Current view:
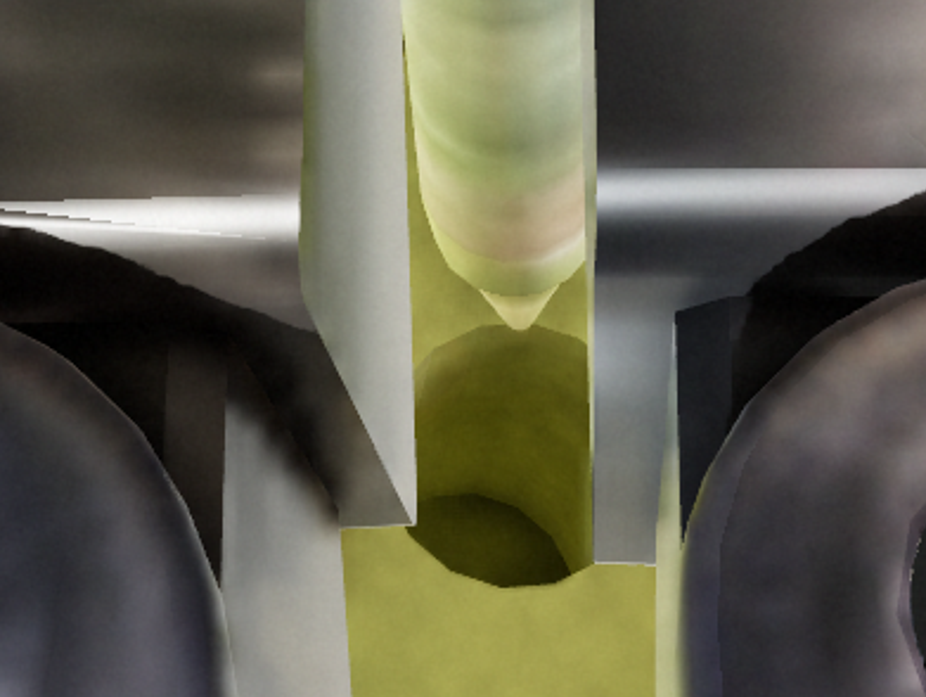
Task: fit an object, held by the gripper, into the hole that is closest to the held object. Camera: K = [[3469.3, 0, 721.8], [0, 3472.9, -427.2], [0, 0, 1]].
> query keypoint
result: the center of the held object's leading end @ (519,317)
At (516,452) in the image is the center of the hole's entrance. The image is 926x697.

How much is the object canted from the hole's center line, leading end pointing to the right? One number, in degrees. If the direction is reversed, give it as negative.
6
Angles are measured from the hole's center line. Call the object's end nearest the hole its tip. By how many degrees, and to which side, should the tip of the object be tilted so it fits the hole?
6° to the left
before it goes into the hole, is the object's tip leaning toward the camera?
no
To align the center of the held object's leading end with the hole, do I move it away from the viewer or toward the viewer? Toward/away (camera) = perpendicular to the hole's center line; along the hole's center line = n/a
toward
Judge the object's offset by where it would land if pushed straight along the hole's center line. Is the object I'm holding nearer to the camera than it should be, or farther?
It's farther than it should be.
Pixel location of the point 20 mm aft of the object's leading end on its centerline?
(514,173)
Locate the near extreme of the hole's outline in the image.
(473,581)
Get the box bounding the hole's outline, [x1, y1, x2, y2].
[382, 322, 650, 588]
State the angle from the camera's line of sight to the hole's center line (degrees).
18
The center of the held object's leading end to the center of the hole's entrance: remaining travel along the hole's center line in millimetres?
9 mm
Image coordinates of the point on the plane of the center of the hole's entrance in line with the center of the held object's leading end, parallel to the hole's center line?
(501,372)
